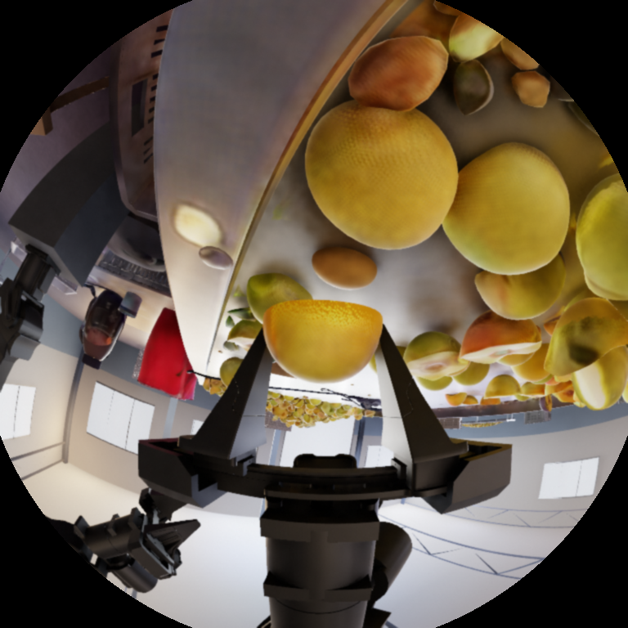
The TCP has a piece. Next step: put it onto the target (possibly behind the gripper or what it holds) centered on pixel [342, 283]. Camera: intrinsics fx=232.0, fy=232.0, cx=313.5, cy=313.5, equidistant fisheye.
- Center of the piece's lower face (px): (323, 323)
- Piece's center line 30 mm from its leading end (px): (321, 377)
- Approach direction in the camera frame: [0.16, -0.89, 0.42]
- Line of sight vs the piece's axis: 68.0°
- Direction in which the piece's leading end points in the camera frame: [0.04, -0.91, 0.41]
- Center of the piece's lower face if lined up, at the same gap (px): (338, 317)
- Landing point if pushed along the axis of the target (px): (328, 291)

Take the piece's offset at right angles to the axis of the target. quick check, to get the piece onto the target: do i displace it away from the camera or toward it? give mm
toward the camera, 10 mm

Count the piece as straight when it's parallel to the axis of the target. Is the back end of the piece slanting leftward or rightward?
It slants rightward.

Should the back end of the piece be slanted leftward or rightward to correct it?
It should be slanted leftward.

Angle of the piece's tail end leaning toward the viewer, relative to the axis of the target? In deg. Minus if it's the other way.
-1.0
